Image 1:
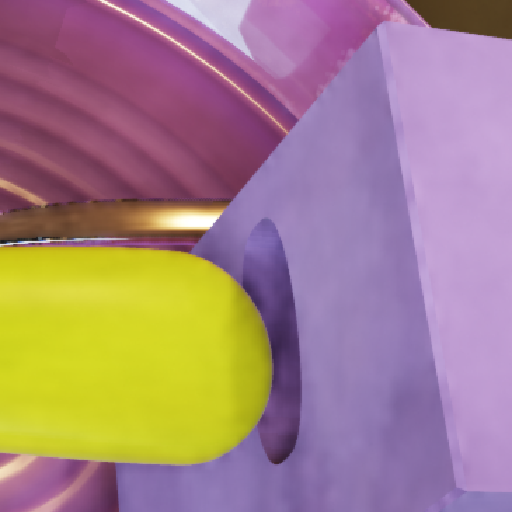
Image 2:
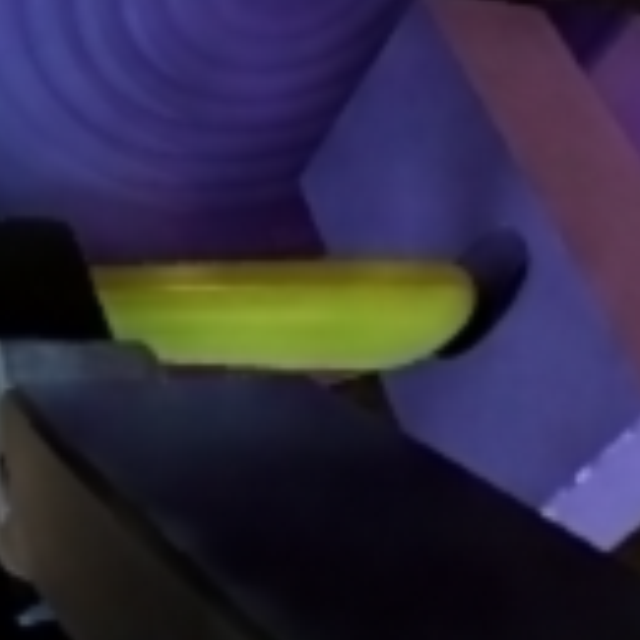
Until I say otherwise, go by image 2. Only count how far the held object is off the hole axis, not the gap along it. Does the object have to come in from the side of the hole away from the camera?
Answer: Yes

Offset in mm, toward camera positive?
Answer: -1.6 mm

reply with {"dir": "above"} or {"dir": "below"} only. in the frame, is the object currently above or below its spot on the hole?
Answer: {"dir": "below"}
